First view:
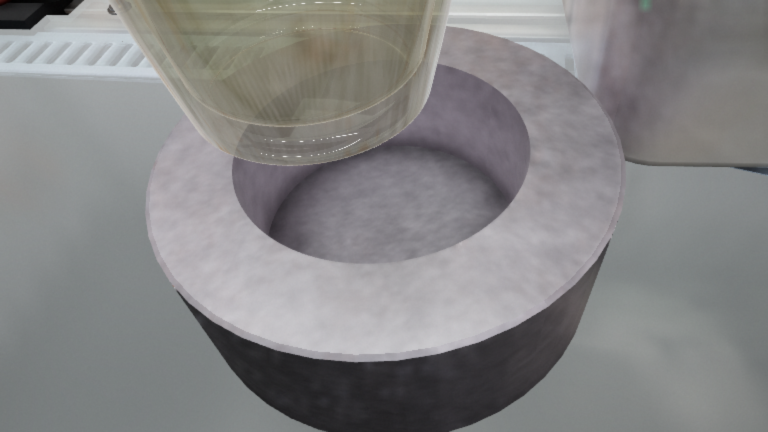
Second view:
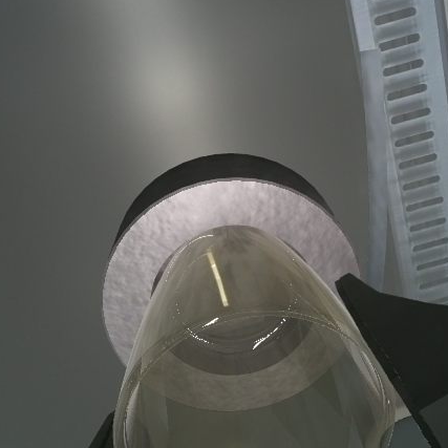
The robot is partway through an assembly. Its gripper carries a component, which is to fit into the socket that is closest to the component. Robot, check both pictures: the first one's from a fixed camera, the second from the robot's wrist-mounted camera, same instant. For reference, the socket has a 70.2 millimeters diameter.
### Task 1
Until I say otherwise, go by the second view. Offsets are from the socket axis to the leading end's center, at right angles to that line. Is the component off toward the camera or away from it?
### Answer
toward

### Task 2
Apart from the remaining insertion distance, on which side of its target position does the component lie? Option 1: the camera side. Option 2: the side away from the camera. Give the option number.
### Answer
1

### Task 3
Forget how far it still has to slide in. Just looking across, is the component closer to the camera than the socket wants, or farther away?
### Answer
closer
